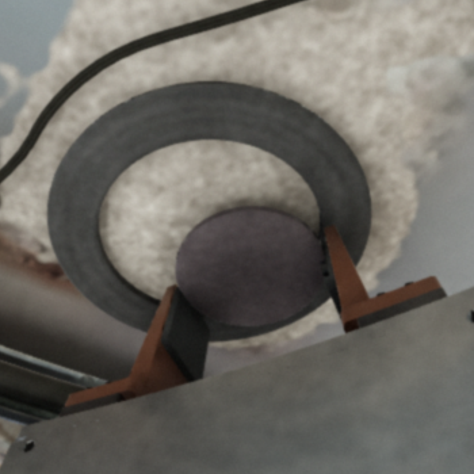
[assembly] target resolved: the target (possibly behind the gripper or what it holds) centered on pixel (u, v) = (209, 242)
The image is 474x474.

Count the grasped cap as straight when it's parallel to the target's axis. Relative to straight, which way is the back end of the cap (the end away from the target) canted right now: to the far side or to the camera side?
Camera side

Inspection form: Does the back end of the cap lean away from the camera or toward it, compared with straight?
The back end leans 3° toward the camera.

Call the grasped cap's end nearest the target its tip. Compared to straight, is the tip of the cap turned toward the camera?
No

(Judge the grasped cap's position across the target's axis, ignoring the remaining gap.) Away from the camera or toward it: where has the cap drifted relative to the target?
Away from it

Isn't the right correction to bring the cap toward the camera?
Yes

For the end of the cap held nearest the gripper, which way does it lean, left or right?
left

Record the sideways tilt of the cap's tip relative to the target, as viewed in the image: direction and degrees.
Right, 2°

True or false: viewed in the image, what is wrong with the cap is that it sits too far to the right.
True

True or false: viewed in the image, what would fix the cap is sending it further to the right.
False

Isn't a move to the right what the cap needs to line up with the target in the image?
No
